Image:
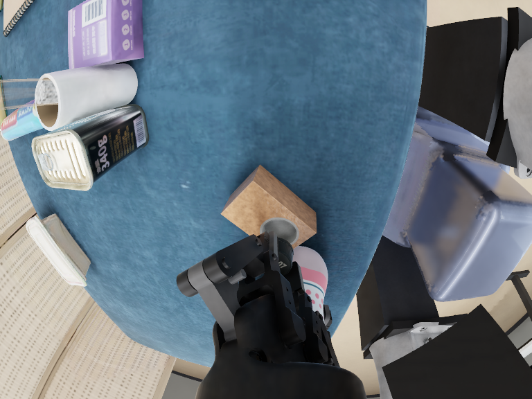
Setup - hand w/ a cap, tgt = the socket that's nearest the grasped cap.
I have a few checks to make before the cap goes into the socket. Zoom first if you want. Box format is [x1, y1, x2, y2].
[210, 200, 310, 300]
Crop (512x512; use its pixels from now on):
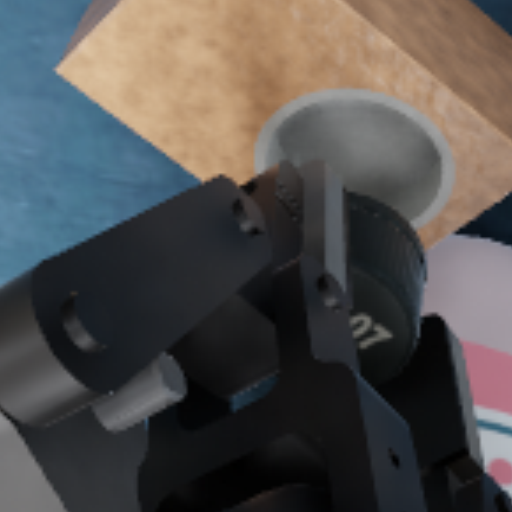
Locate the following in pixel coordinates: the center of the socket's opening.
(353,169)
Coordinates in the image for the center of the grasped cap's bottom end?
(338,263)
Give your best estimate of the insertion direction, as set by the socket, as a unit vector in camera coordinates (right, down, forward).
[0.15, -0.54, 0.83]
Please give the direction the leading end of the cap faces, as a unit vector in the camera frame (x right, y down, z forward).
[0.15, -0.41, 0.90]
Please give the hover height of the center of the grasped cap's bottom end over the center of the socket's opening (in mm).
20.2
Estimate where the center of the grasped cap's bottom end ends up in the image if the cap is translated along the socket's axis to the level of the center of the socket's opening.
(351,186)
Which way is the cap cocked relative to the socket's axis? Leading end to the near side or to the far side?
far side
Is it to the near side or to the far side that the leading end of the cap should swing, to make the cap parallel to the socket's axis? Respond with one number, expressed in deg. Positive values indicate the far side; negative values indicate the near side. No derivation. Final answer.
-9
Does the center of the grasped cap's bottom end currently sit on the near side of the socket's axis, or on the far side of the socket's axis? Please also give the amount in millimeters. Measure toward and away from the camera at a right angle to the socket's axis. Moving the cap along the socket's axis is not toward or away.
4.4 mm to the far side
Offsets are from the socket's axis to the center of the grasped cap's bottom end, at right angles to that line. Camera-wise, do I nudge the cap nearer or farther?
nearer
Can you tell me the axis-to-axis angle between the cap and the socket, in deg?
9
